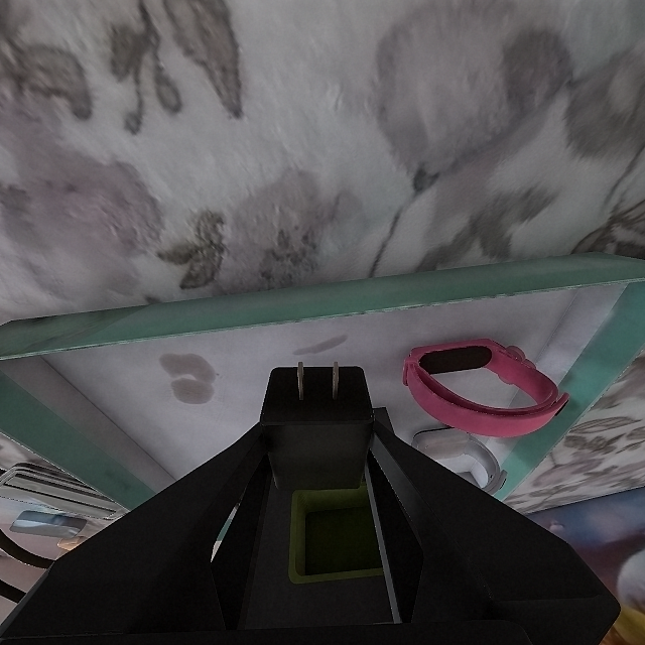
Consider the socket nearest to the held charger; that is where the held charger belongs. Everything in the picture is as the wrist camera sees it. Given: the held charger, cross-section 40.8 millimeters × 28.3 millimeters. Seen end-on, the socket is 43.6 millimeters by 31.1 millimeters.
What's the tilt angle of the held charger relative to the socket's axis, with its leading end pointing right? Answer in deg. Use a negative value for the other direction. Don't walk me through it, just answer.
-6

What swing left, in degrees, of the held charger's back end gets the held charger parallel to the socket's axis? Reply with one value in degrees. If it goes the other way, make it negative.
6

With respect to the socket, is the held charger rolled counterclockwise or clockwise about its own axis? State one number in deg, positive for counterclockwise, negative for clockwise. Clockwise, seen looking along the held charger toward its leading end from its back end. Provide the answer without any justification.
-2

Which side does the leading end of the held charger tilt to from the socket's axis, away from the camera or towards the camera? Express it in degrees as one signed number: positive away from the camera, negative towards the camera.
0

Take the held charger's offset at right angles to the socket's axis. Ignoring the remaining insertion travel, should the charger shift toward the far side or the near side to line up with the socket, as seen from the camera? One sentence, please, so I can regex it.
It should shift toward the near side.

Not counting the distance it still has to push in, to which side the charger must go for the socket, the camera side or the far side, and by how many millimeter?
To the camera side, 22 mm.

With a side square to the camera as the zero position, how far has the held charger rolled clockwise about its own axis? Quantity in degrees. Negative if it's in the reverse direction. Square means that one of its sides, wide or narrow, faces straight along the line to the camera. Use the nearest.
1
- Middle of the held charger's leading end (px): [318, 458]
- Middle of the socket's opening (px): [339, 525]
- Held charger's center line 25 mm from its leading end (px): [318, 430]
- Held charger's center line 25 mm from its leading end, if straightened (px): [312, 431]
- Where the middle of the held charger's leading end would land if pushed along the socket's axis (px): [322, 477]
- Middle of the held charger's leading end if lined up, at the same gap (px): [336, 508]
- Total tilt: 6°
